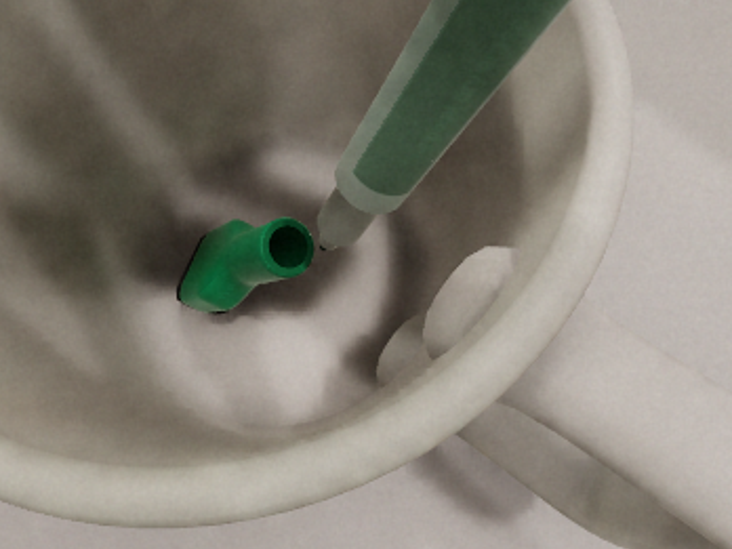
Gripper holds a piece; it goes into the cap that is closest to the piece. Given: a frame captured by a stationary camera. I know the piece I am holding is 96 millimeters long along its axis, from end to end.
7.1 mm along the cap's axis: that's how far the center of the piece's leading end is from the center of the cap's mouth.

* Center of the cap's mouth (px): (288, 246)
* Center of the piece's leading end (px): (322, 248)
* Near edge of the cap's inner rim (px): (269, 252)
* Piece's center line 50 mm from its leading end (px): (481, 25)
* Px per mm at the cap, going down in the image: 6.0
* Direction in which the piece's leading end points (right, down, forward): [-0.26, 0.52, 0.82]
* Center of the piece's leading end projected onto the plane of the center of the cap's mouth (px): (303, 253)
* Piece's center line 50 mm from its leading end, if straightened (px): (586, 176)
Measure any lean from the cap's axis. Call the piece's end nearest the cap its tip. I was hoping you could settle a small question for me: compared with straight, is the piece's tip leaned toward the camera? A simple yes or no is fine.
No
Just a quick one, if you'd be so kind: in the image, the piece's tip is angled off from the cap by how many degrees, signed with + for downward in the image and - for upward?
+19°
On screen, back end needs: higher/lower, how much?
Lower, 19°
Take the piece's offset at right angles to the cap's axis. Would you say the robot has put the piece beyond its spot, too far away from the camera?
Yes
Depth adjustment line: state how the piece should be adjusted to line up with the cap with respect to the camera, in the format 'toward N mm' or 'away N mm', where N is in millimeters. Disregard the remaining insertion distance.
toward 2.3 mm
